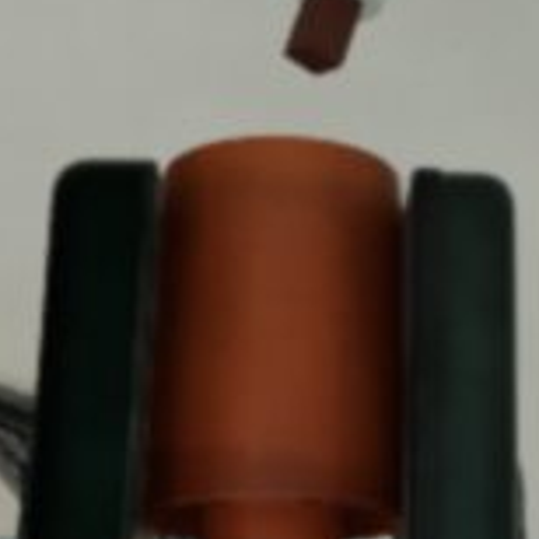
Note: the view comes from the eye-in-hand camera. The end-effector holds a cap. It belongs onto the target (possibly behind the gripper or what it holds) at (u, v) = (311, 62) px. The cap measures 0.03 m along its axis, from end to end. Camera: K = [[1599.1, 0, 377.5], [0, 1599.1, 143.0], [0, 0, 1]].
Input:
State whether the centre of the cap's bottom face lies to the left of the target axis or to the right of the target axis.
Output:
right
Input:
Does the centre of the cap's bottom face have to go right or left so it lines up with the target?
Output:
left
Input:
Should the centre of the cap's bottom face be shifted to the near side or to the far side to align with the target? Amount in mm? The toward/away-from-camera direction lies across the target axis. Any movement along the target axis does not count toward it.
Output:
4 mm to the near side
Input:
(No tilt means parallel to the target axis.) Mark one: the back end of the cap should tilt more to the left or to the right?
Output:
left
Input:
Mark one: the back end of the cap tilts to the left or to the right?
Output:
right
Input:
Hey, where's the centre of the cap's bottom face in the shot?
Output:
[282, 180]
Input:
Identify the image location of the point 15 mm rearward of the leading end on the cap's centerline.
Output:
[277, 373]
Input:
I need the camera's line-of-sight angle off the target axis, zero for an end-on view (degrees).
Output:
64.3
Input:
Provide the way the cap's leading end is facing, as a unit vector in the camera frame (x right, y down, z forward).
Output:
[0.00, -0.92, 0.39]
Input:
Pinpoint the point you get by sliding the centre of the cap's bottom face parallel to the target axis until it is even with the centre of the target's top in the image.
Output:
[315, 85]
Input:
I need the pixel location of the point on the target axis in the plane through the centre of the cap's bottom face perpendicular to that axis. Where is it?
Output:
[277, 159]
